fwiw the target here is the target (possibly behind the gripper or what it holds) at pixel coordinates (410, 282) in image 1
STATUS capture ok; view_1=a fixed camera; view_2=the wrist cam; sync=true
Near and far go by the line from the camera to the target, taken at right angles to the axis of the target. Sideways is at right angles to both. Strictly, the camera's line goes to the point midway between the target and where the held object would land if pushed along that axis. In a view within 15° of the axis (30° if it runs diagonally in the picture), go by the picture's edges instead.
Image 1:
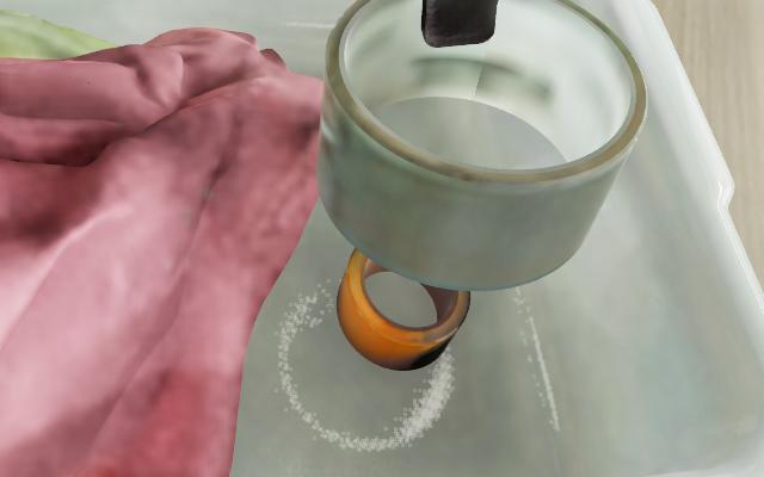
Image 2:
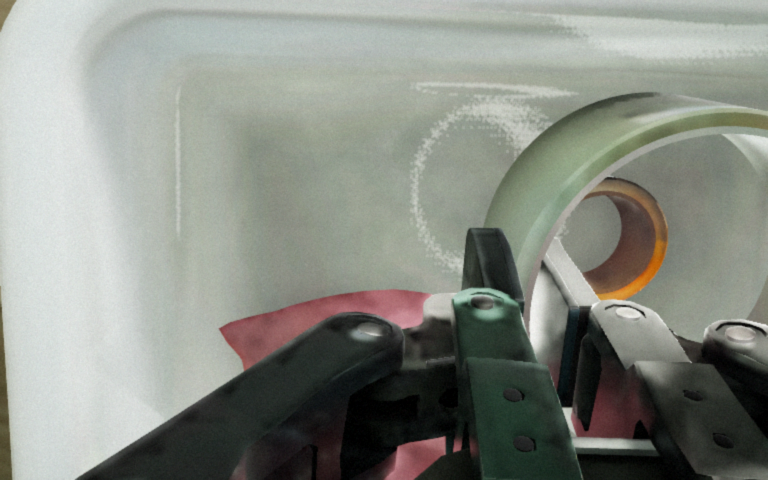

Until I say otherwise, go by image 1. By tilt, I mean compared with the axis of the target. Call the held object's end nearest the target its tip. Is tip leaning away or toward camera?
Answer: toward
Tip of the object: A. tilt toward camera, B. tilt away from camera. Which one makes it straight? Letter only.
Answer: B
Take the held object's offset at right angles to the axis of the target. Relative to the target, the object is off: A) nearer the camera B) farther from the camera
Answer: B
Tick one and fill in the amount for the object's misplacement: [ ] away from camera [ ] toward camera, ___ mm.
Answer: Away from camera, 12.1 mm
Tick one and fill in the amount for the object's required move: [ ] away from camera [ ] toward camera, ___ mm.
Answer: Toward camera, 12.1 mm
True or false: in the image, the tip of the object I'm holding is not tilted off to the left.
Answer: True
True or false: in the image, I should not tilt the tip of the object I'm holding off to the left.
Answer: False
